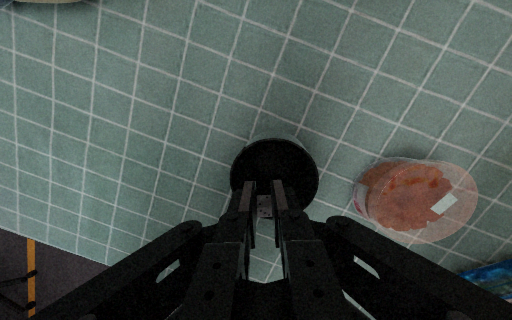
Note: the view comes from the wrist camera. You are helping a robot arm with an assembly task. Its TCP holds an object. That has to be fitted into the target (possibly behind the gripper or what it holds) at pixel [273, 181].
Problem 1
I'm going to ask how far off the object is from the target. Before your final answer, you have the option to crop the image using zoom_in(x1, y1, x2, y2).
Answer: zoom_in(210, 80, 370, 240)
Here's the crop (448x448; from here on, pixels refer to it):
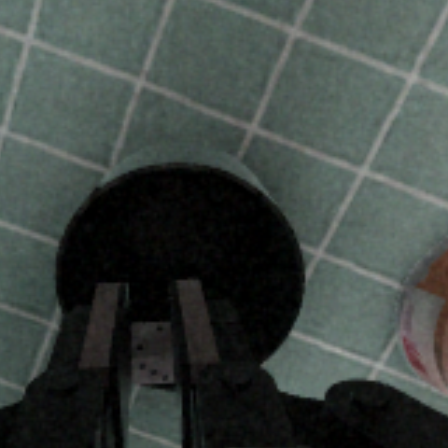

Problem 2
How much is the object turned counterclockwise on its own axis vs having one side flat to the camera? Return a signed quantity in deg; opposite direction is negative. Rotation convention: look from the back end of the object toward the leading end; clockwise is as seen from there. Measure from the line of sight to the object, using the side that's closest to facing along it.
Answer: +5

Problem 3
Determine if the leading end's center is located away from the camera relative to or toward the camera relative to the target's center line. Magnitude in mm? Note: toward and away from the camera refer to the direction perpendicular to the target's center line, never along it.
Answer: 1 mm toward

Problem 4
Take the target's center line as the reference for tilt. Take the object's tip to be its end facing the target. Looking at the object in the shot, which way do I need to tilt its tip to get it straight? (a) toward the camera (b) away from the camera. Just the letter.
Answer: b

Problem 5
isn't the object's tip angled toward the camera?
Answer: yes

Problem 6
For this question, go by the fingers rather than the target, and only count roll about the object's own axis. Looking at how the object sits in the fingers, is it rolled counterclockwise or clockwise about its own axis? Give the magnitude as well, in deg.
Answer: 4° counterclockwise

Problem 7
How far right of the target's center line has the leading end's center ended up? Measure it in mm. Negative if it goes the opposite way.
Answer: -6
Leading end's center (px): [152, 334]
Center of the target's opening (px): [177, 284]
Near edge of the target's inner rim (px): [187, 168]
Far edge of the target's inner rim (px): [168, 386]
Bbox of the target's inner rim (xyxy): [61, 168, 298, 386]
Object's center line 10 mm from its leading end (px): [153, 367]
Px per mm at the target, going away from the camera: 3.0
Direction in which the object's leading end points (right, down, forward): [0.00, -0.64, 0.77]
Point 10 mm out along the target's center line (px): [176, 298]
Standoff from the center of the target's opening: 34 mm
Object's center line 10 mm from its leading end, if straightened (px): [149, 355]
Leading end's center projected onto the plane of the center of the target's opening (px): [158, 280]
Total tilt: 22°
